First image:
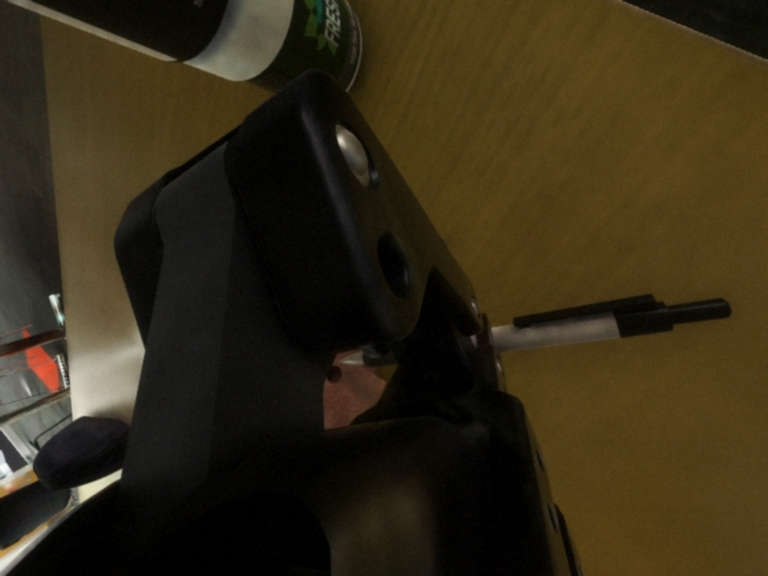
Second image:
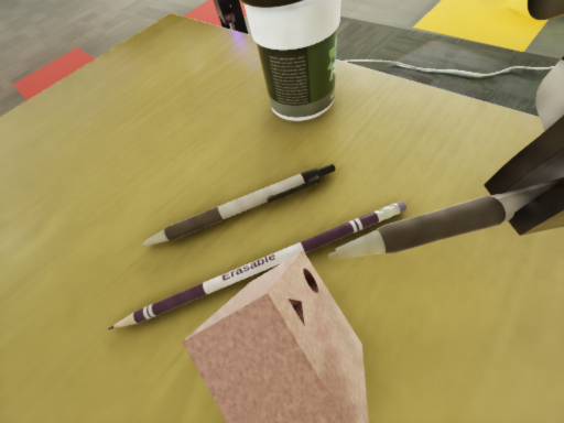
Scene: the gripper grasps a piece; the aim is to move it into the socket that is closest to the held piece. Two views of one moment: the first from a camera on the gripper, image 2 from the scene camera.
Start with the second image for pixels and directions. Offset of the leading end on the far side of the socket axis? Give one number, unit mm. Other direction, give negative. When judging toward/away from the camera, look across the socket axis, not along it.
4.3
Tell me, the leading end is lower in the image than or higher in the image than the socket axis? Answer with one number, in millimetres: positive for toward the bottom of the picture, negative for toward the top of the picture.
-4.2
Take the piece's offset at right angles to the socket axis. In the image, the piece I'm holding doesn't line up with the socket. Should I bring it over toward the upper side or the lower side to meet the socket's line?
lower
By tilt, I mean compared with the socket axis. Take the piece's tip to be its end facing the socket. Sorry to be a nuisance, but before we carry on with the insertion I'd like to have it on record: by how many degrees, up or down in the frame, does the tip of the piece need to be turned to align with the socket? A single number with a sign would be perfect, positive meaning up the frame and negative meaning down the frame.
-13°
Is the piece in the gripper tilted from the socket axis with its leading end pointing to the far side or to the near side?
near side
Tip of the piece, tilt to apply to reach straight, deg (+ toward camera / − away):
-13°
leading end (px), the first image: (340, 361)
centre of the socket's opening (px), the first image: (334, 374)
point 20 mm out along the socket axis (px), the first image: (352, 372)
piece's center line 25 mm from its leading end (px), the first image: (378, 356)
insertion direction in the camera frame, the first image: [-0.57, 0.28, 0.77]
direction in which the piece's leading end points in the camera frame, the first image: [-0.80, 0.24, 0.55]
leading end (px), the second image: (328, 256)
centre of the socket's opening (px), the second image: (310, 280)
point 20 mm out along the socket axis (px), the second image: (362, 251)
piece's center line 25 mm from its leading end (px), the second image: (398, 236)
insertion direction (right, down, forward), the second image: [-0.81, 0.53, 0.25]
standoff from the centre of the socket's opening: 8.8 mm
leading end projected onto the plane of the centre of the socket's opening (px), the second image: (307, 267)
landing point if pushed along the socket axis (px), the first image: (333, 363)
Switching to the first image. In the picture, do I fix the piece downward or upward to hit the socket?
Fix it downward in the picture.
